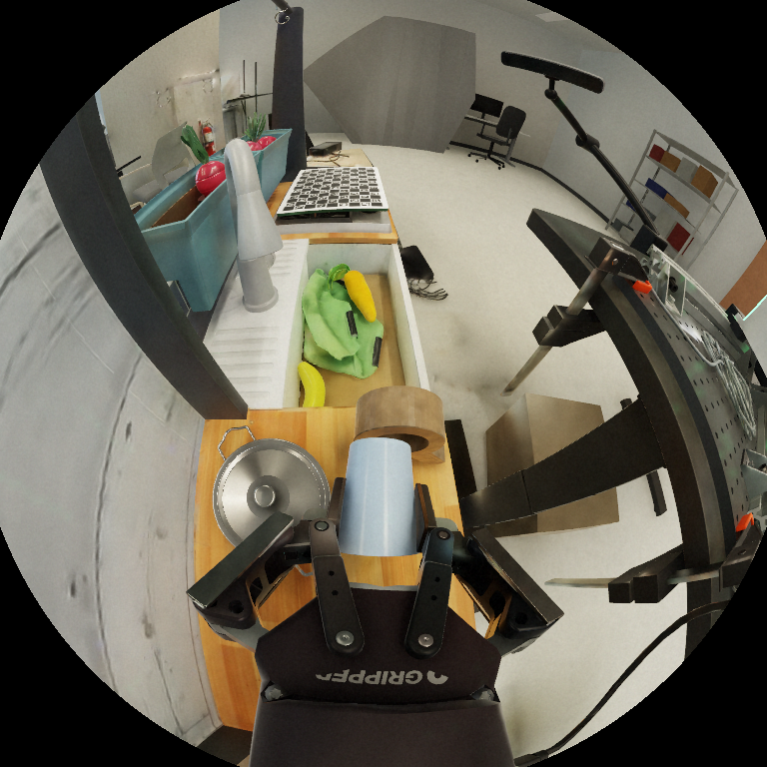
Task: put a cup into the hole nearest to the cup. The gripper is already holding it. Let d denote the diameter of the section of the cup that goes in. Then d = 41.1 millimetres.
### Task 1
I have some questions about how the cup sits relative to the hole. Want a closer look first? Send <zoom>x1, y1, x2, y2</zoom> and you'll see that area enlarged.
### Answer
<zoom>230, 320, 490, 580</zoom>
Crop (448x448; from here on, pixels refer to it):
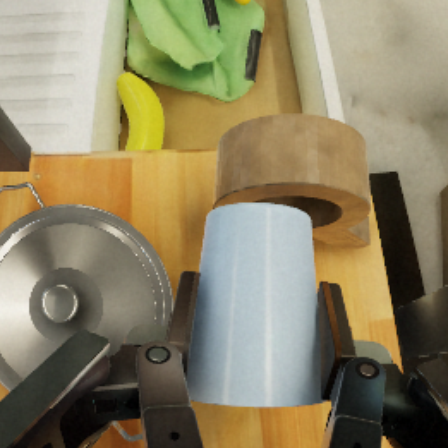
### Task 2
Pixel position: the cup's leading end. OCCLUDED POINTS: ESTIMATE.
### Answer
(258, 217)
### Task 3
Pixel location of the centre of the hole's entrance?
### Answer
(292, 214)
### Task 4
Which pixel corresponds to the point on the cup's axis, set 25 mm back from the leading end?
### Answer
(256, 285)
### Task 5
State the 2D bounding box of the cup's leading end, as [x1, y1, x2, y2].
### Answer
[206, 201, 310, 230]
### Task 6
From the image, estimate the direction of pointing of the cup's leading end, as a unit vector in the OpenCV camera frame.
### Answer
[0.02, -0.87, 0.49]
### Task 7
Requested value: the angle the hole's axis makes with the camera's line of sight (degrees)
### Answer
70.5
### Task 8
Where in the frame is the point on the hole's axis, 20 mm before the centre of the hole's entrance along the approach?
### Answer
(291, 259)
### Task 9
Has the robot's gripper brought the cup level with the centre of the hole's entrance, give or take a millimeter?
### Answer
No
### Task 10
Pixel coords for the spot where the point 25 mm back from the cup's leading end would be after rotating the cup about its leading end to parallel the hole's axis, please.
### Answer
(256, 284)
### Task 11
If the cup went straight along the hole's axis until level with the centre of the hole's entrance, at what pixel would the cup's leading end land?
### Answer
(259, 188)
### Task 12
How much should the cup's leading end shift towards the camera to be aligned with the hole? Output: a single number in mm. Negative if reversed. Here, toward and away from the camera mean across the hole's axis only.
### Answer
-28.5
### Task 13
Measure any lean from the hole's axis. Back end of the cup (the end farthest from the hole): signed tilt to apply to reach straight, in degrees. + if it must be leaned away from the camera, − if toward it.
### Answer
-2.6°
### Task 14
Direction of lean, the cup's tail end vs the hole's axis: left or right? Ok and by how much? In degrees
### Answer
0.0 degrees
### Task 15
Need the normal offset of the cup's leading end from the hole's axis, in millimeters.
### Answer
31.3
